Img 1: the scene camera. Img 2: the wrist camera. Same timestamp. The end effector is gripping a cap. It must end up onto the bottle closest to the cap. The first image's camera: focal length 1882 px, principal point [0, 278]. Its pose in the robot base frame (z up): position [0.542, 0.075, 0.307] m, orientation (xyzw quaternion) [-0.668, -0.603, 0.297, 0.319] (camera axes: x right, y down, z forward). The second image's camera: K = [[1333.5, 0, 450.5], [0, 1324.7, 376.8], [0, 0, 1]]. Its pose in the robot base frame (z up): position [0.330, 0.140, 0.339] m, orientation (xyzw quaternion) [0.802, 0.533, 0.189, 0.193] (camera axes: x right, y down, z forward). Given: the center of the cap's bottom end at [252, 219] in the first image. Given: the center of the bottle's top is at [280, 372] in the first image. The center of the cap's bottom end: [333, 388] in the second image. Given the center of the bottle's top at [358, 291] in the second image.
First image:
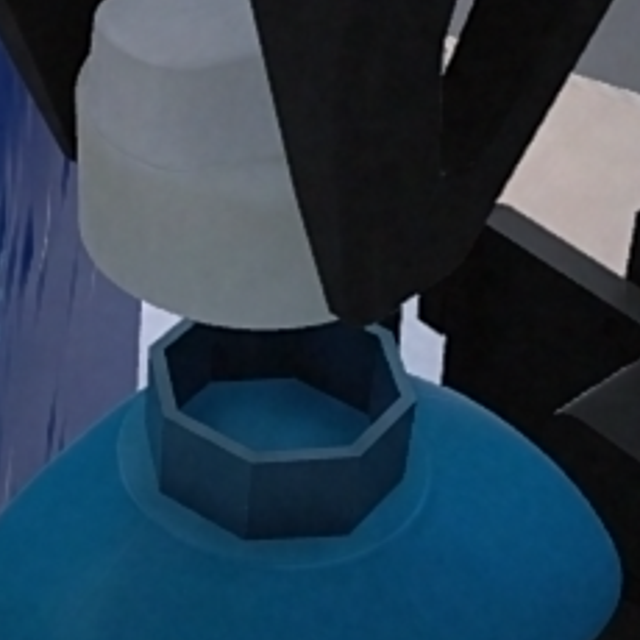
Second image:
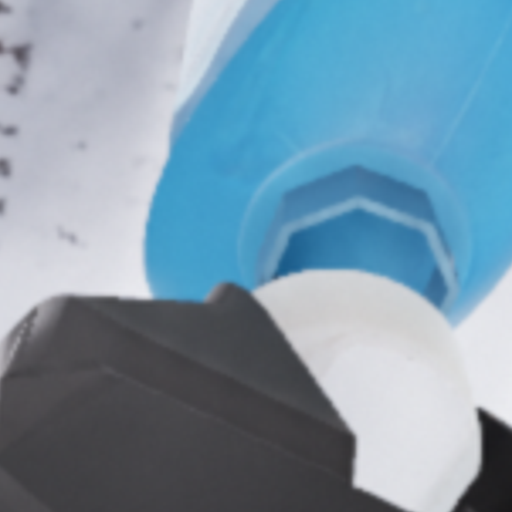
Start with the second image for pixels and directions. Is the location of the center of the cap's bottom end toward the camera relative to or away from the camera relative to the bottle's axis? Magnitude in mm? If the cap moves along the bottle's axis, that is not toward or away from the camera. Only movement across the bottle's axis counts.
2.5 mm away
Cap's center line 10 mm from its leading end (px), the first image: [259, 128]
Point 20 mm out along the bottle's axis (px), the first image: [298, 209]
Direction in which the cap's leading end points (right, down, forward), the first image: [0.02, 0.79, 0.61]
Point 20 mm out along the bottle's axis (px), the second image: [365, 368]
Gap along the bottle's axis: 19.9 mm
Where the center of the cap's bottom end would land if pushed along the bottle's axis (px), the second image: [330, 309]
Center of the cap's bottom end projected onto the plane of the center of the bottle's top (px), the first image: [237, 382]

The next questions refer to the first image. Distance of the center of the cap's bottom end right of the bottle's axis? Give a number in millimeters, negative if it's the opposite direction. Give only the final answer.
-4.1

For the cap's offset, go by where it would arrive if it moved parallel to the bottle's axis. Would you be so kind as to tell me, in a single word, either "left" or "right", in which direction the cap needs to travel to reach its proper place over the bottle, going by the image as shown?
right
